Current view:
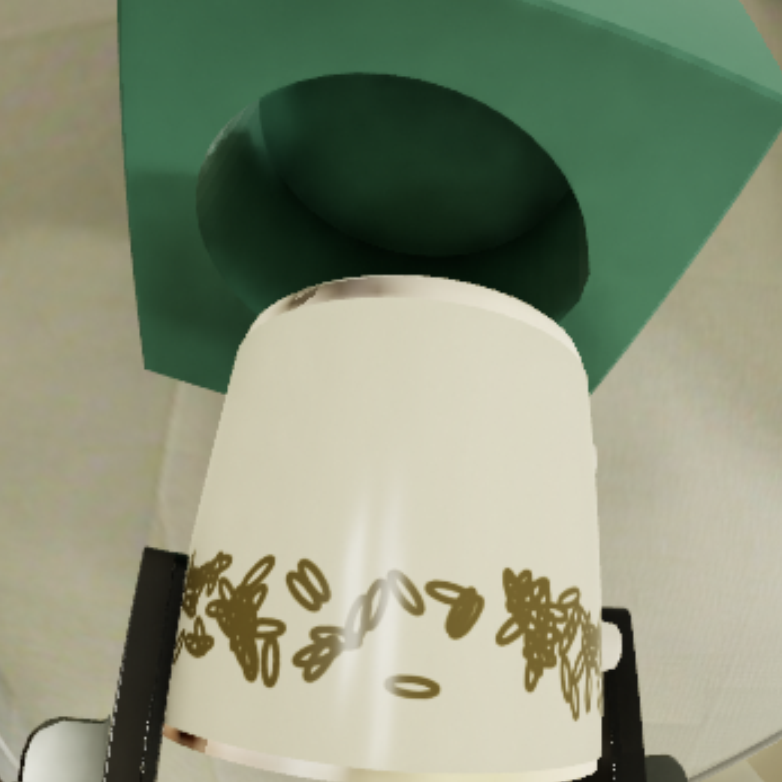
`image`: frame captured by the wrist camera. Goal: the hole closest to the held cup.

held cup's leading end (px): [413, 359]
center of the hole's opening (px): [386, 251]
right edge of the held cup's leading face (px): [567, 377]
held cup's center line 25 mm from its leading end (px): [401, 493]
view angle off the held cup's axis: 63 degrees
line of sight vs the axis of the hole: 44 degrees
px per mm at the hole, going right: 6.0
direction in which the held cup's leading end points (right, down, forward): [0.10, -0.86, 0.51]
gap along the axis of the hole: 0.61 cm
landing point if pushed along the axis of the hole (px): [418, 333]
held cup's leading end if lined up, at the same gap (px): [379, 277]
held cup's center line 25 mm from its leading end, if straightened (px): [386, 481]
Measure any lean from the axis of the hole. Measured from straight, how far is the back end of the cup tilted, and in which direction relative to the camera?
10°, away from the camera
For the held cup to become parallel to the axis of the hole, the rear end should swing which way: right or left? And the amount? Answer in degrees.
7 degrees left
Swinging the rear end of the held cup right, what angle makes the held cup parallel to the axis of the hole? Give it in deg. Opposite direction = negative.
-7
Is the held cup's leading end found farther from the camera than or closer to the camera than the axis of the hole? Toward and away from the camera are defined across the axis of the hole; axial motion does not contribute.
farther
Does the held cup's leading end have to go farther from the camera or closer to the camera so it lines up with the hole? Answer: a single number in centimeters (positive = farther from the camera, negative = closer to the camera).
-1.88
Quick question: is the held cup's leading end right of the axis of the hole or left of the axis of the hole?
right
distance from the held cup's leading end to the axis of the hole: 2.07 cm
